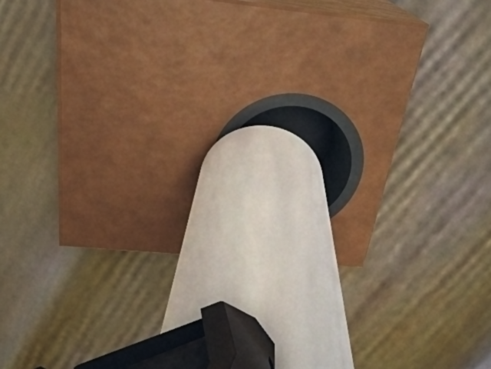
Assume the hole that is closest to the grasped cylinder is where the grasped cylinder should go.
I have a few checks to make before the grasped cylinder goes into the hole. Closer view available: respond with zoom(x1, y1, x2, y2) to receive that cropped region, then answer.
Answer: zoom(140, 70, 430, 360)
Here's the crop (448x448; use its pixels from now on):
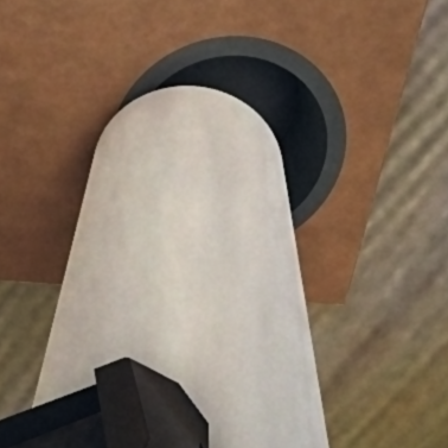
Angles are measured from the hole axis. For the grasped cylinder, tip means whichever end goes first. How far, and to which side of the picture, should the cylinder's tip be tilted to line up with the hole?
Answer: 7° to the left
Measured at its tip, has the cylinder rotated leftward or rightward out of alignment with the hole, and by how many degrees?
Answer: Rightward, 7°
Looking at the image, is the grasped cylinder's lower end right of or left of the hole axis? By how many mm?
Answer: 7.1 mm left
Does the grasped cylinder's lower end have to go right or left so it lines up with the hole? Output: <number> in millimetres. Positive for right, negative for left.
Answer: 7.1
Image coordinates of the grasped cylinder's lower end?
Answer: x=187, y=173
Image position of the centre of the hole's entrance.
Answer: x=228, y=151
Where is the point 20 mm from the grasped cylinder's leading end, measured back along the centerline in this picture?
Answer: x=184, y=242
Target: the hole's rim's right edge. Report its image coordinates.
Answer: x=326, y=125
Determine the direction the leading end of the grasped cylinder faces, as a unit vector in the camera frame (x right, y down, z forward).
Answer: [0.04, -0.47, 0.88]
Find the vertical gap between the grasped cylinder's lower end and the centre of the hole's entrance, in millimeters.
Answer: 4.4
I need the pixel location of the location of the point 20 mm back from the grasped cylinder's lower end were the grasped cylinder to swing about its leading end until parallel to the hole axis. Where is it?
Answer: x=201, y=240
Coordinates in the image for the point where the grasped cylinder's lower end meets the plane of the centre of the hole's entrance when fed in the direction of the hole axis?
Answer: x=184, y=160
